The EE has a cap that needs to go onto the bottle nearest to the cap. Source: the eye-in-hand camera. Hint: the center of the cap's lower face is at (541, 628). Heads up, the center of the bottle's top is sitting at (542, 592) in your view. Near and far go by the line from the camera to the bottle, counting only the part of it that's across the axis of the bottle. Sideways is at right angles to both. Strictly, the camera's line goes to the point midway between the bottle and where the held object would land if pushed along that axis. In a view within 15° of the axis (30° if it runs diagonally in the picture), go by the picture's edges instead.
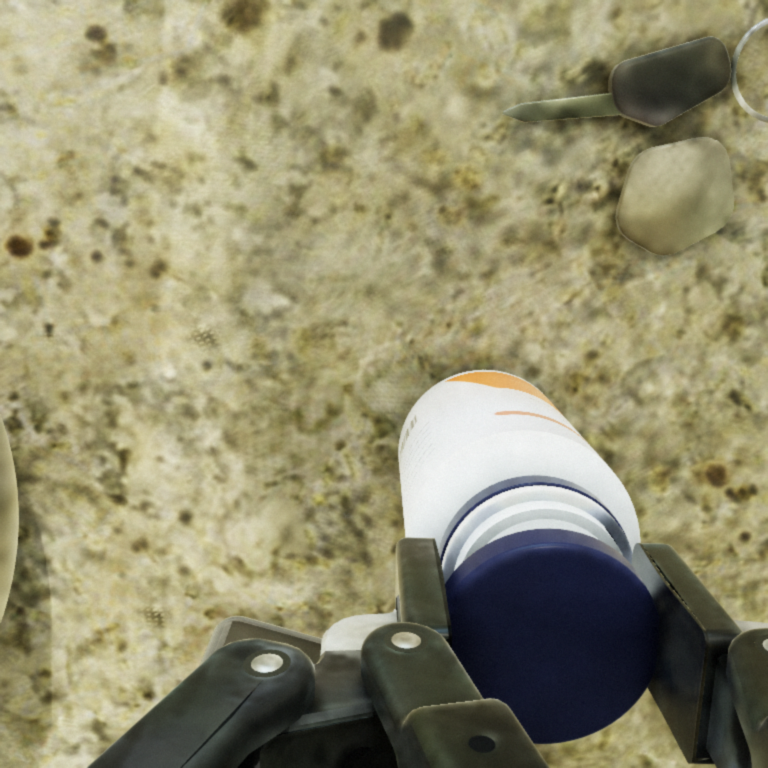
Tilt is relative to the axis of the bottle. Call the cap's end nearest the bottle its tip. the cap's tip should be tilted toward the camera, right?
no

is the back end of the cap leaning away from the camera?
yes

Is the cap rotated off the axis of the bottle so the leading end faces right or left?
right

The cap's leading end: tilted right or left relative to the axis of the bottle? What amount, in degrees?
right, 1.9°

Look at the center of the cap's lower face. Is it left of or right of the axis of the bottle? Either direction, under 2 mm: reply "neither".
left

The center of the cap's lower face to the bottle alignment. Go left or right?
right

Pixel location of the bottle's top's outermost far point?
(573, 666)

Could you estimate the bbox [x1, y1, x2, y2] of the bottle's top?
[455, 508, 630, 672]

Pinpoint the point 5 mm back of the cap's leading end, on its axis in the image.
(546, 644)

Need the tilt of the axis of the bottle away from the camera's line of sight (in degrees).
26.3°

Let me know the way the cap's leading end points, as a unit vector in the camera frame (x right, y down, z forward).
[-0.01, -0.27, 0.96]

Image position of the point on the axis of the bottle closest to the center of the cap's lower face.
(556, 623)

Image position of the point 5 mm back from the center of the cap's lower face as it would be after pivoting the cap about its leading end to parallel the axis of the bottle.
(546, 642)

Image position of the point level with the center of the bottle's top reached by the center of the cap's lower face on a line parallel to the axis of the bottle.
(529, 597)
